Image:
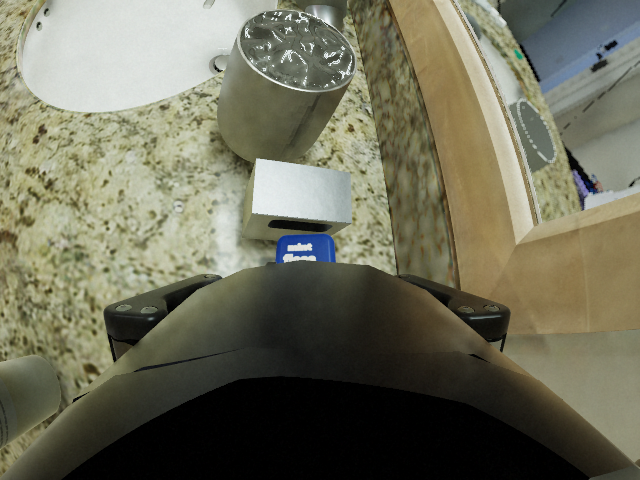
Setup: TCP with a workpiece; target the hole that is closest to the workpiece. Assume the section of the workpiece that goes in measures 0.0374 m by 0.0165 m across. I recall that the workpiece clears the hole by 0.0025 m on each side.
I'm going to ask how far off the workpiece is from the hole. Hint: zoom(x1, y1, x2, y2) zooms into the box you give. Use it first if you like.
zoom(220, 130, 390, 300)
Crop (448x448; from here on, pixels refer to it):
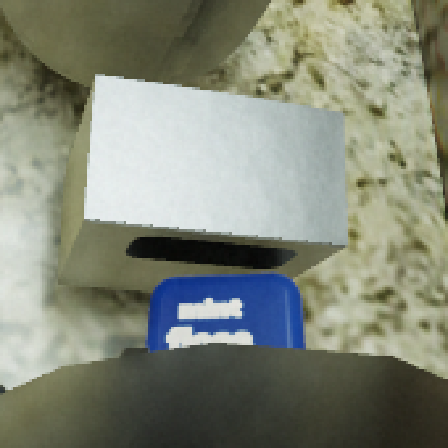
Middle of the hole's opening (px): (210, 253)
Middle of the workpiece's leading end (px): (227, 283)
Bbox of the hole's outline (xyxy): [125, 236, 295, 268]
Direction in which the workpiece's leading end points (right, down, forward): [0.00, -0.89, 0.45]
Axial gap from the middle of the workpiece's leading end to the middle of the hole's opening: 9.3 mm
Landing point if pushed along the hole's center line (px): (227, 246)

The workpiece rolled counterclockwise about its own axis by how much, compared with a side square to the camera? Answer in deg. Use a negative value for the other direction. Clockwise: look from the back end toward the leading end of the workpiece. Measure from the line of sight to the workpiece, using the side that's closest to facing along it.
6

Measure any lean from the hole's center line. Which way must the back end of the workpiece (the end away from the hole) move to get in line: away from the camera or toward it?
Away from the camera

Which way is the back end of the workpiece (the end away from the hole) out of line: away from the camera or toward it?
Toward it

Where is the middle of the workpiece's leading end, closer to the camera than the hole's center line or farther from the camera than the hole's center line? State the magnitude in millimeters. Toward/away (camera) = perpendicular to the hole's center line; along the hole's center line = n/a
Hard to tell from this view: probably between 14.0 mm closer and 3.0 mm closer. I'd look again from closer, or from another side.

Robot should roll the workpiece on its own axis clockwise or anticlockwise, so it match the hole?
clockwise

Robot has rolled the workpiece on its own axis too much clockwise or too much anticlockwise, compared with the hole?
anticlockwise

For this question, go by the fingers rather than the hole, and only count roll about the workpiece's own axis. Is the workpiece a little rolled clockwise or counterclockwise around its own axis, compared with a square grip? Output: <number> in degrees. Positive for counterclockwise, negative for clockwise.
7

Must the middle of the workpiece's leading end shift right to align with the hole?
No

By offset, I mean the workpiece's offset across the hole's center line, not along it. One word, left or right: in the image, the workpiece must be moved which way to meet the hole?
left
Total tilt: 14 degrees
